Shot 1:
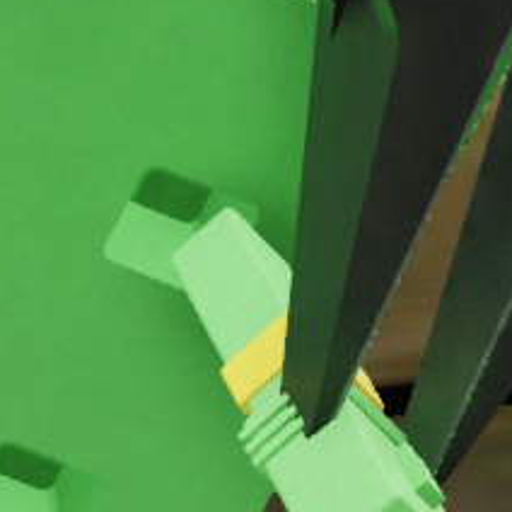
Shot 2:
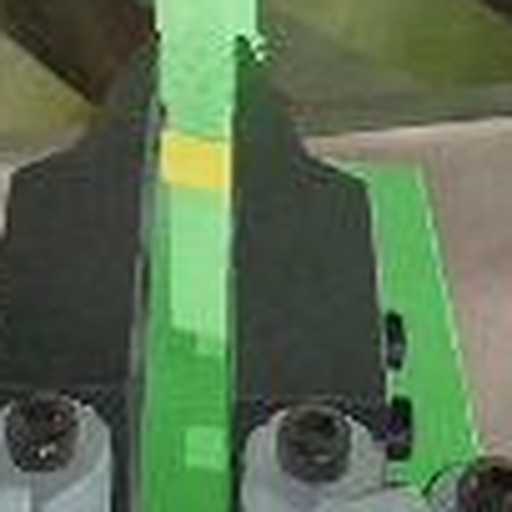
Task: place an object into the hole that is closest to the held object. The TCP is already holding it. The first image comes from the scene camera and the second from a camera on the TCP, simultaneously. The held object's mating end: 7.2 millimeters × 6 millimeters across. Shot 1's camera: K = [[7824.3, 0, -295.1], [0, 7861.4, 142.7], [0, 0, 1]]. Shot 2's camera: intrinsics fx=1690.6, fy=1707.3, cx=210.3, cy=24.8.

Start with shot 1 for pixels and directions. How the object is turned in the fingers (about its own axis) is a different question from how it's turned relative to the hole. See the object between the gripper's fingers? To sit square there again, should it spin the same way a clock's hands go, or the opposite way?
It should spin the opposite way to a clock's hands, by 25°.
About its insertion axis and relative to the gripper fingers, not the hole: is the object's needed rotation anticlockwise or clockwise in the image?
anticlockwise
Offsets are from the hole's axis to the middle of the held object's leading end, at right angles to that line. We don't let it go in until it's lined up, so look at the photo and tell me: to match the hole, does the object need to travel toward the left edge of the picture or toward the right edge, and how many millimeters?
Toward the left edge, 2.6 mm
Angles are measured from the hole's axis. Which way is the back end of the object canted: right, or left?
It's canted right.
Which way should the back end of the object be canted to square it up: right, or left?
It should be canted left.
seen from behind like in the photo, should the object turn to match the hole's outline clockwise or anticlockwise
anticlockwise
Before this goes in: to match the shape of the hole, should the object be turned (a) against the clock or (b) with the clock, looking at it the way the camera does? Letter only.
a
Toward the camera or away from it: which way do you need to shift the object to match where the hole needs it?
Toward
